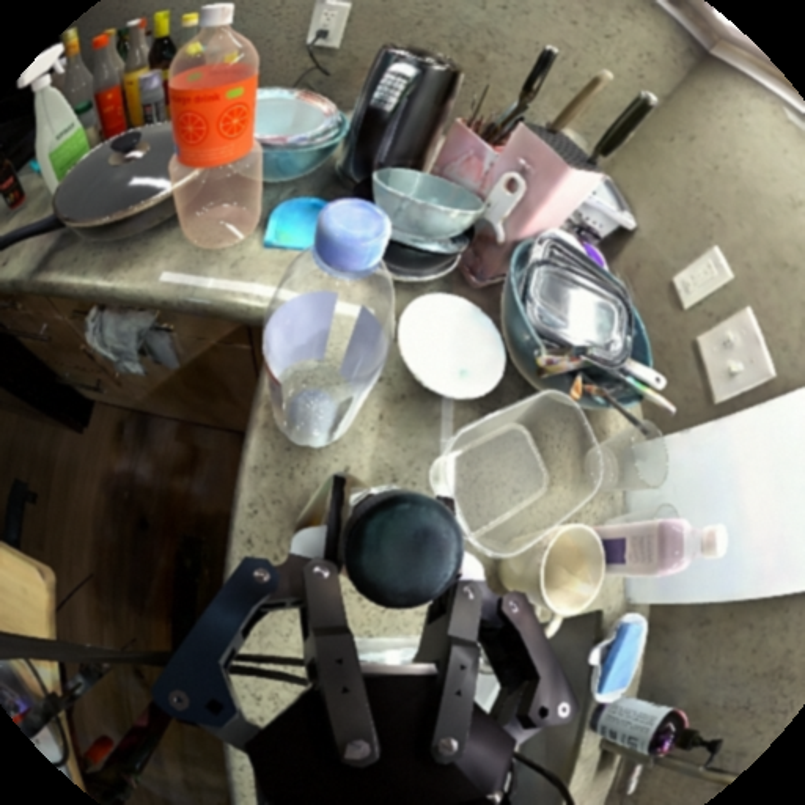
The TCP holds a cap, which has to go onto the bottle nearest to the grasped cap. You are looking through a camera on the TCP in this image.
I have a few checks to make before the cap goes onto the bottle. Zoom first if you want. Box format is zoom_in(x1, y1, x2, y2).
zoom_in(320, 440, 510, 630)
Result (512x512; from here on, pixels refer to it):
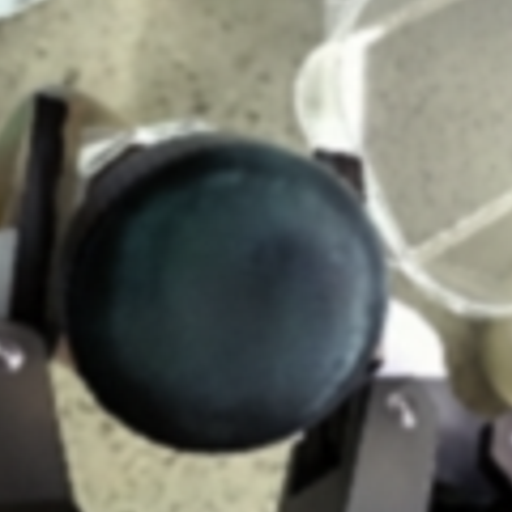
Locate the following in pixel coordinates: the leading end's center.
(208, 278)
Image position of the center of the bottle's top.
(184, 238)
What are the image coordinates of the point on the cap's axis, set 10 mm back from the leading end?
(227, 299)
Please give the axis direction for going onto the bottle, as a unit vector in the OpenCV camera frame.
[-0.30, 0.33, 0.90]
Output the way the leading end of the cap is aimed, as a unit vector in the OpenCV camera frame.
[-0.24, 0.12, 0.96]
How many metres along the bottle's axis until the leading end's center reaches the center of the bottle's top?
Can't tell exactly when looking along the axis: roughly 0.0050 to 0.0200 m. A side view would settle it.
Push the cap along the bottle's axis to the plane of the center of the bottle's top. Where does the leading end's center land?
(186, 274)
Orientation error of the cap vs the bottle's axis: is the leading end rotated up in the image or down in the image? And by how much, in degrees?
13 degrees up
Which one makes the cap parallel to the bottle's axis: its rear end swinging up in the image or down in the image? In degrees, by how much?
13 degrees up
